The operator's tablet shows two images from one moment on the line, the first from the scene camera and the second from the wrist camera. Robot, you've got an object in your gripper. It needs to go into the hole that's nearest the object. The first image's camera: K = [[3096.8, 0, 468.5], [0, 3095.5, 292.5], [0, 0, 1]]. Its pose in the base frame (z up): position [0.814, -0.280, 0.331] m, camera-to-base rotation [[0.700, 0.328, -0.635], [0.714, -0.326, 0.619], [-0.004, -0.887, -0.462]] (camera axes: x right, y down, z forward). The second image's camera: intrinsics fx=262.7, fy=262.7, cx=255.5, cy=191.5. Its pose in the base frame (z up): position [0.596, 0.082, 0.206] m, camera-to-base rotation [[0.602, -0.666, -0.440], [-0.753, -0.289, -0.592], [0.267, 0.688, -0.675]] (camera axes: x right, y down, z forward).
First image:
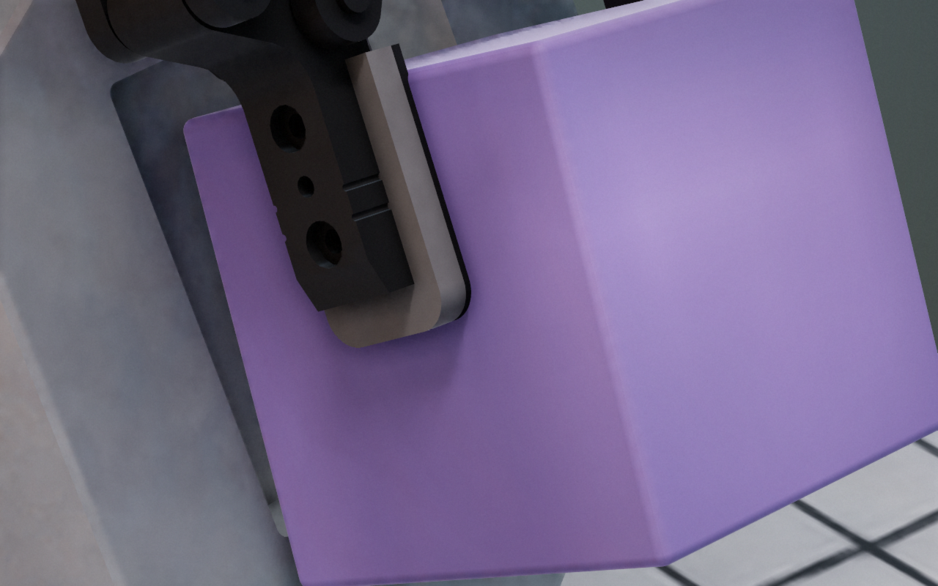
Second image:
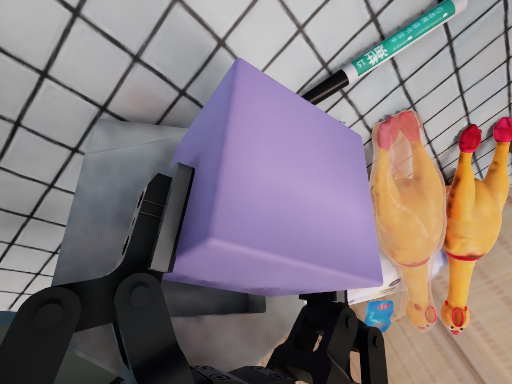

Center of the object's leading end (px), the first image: [400, 300]
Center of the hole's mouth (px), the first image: [353, 229]
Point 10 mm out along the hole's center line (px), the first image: [398, 220]
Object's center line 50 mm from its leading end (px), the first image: [650, 262]
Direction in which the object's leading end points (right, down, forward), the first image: [-0.72, 0.11, 0.68]
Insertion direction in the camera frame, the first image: [-0.72, 0.12, 0.69]
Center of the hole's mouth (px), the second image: [210, 245]
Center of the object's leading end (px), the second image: [222, 222]
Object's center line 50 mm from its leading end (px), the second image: [277, 190]
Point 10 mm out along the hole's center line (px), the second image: [218, 241]
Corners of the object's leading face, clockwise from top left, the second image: [175, 147], [275, 188], [270, 297], [140, 276]
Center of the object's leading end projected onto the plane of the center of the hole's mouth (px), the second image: [216, 225]
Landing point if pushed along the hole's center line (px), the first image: [365, 306]

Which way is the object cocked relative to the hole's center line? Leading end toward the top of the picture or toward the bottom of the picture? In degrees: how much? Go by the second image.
Down, 1 degree

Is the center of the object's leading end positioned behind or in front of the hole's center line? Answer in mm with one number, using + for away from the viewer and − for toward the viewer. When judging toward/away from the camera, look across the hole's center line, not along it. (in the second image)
9

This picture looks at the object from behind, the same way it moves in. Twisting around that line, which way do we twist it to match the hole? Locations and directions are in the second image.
Counterclockwise.

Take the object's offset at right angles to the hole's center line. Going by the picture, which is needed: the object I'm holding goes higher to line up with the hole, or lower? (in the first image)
higher

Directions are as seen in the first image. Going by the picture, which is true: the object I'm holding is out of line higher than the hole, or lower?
lower
